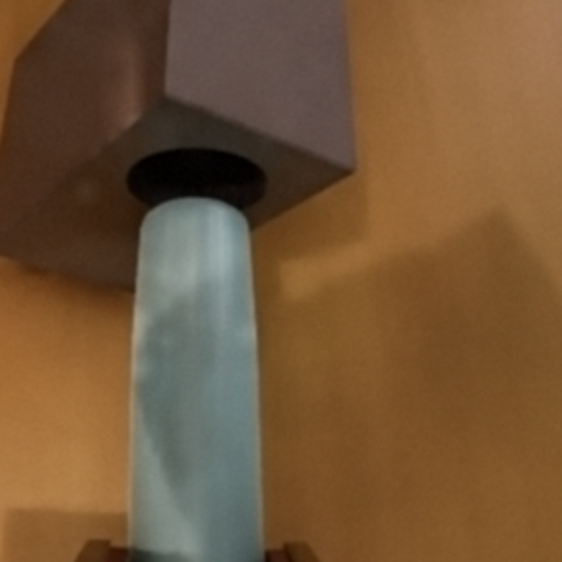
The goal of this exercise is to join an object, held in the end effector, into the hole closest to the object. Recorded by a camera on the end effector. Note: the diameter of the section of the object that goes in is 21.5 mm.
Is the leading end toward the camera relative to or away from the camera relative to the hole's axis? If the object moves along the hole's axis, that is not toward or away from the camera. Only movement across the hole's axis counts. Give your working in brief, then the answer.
Leading end at [194, 216], hole at [197, 184]
Gap along the axis ≈ 5.0 mm
Pushed straight in, it lands at [195, 192]
Its miss has a component of 7.8 px away from the camera
Scale that way ≈ 2.53 px/mm
Offset = 7.8 / 2.53 = 3.1 mm
Answer: Away
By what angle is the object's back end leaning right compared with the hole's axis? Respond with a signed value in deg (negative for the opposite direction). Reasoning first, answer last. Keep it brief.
Leading end at [194, 216]
50 mm back along its center line: [195, 486]
If it were straight, that would be at [186, 486]
The difference has a component of 8.5 px right
At about 6.07 px/mm, that's 8.5 / 6.07 = 1.4 mm
Its back end leans asin(1.4 / 50) = 2° that way, so its leading end points left
Answer: 2
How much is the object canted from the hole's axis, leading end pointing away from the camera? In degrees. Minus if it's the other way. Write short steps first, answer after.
If it were straight, the object would be seen about 64° from end-on
It's seen about 64° from end-on
Its back end leans 64 - 64 = 0°
Answer: 0
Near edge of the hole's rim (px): [198, 147]
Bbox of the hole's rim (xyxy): [126, 147, 268, 216]
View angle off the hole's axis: 62°
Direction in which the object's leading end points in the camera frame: [-0.02, -0.87, 0.49]
